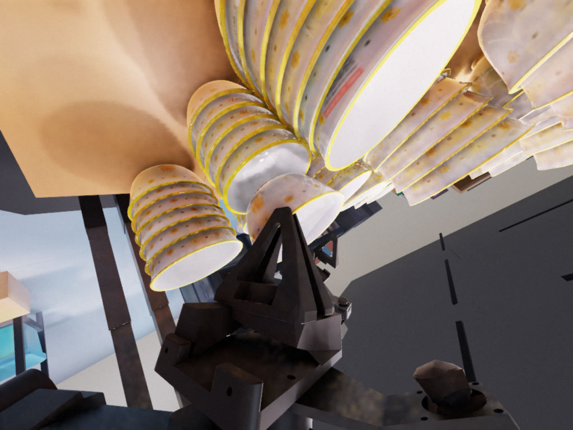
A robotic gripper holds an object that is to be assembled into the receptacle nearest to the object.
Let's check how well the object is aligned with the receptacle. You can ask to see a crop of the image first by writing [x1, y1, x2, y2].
[170, 110, 330, 270]
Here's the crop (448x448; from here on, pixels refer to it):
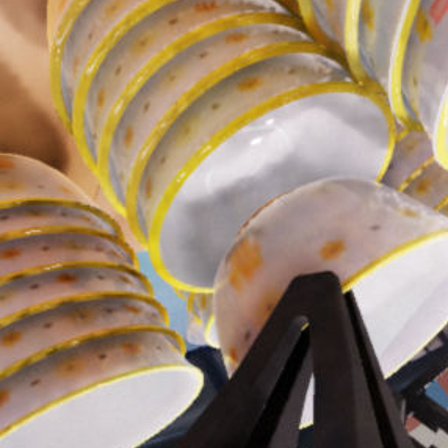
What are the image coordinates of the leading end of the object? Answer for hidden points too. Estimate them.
(287, 238)
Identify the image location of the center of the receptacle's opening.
(284, 205)
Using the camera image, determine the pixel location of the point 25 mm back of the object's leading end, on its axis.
(317, 275)
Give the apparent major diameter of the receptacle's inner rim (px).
266
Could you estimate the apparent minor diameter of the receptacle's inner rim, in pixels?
137
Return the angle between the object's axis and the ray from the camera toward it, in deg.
56
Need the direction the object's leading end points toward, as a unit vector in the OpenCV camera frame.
[-0.56, -0.71, 0.43]
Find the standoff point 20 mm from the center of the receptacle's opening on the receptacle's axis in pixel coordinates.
(308, 239)
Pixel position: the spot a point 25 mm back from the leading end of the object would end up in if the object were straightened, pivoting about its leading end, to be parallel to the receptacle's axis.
(316, 280)
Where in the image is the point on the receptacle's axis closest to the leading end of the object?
(291, 216)
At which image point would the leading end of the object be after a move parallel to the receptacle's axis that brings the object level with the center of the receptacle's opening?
(280, 228)
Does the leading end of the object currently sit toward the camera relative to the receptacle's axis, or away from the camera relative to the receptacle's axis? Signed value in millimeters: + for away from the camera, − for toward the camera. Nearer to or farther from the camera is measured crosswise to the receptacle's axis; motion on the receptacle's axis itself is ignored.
15
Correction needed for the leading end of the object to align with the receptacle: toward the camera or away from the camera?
toward
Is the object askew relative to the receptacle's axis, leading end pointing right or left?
left
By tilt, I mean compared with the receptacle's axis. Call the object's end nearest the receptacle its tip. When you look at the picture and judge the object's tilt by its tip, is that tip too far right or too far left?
The tip is too far left.
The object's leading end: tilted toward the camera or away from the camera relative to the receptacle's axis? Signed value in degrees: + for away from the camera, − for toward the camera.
8
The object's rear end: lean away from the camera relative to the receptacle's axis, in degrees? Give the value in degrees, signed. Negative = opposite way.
-8
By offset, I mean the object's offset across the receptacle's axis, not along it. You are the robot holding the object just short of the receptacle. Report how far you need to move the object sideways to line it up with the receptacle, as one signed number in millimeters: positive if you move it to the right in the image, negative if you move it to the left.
+7 mm
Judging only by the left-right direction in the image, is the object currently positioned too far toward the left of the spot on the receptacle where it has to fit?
Yes
